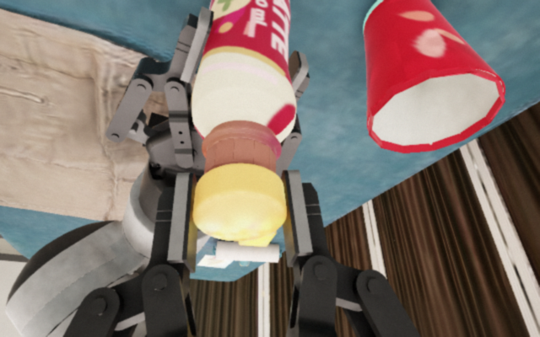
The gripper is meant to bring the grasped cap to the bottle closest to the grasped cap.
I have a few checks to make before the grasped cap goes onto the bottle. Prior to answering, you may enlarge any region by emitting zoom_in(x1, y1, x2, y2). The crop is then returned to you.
zoom_in(160, 140, 280, 260)
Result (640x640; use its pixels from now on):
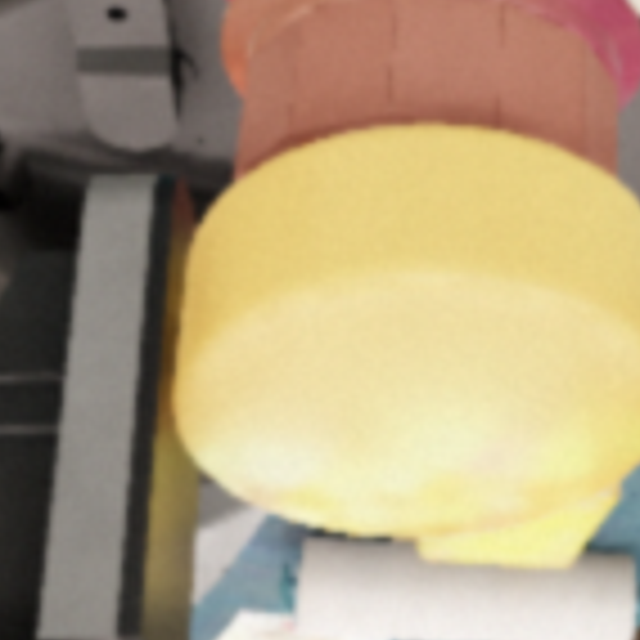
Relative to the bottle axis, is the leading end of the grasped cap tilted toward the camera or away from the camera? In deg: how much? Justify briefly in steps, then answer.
If it were straight, the grasped cap would be seen about 63° from end-on
It's seen about 54° from end-on
Its back end leans 63 - 54 = 9° toward the camera, so its leading end points away from the camera
=> Away, 9°
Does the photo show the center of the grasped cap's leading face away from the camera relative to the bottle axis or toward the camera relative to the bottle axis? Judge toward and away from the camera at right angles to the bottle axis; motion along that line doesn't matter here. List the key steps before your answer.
Leading end at (430, 258), bottle at (424, 219)
Gap along the axis ≈ 5.2 mm
Pushed straight on, it lands at (434, 204)
Its miss has a component of 16.1 px toward the camera
Scale that way ≈ 5.53 px/mm
Offset = 16.1 / 5.53 = 2.9 mm
=> Toward
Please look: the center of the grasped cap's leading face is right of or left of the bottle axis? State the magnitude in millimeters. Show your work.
Leading end at (430, 258), bottle at (424, 219)
Gap along the axis ≈ 5.2 mm
Pushed straight on, it lands at (434, 204)
Its miss has a component of 9.1 px right
Scale that way ≈ 11.7 px/mm
Offset = 9.1 / 11.7 = 0.8 mm
=> Right, 0.8 mm
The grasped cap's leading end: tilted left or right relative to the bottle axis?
Left
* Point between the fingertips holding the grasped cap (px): (425, 277)
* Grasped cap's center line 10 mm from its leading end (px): (433, 359)
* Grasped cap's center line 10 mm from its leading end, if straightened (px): (422, 368)
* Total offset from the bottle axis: 3.0 mm
